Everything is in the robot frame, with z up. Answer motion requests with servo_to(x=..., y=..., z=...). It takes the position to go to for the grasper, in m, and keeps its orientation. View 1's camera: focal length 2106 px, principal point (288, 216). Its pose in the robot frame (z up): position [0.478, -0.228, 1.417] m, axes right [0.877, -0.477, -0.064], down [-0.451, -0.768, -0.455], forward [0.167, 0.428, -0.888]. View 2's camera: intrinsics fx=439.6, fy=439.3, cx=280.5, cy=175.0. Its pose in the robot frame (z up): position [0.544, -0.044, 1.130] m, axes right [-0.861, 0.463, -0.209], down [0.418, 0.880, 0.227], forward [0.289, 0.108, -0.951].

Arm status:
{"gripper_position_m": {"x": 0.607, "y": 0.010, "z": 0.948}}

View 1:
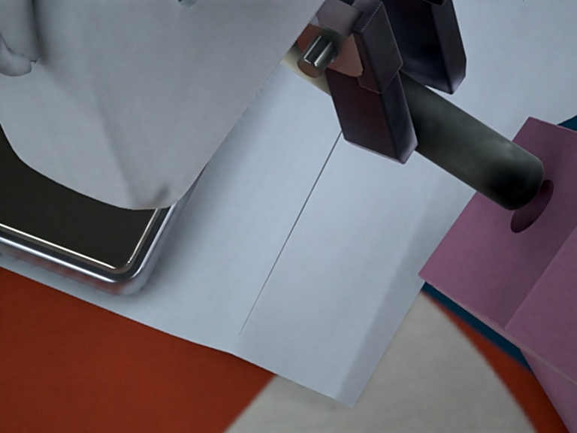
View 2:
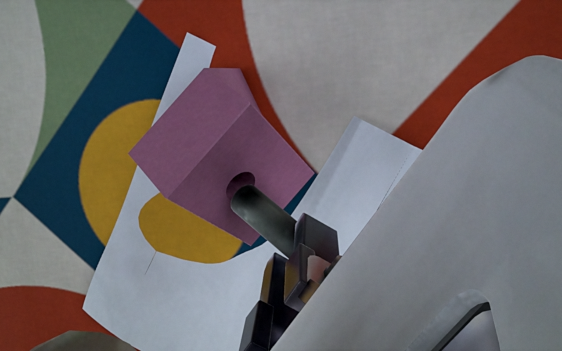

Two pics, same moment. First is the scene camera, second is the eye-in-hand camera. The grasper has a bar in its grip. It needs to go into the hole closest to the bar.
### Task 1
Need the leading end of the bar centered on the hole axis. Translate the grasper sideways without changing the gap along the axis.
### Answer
servo_to(x=0.604, y=0.009, z=0.946)
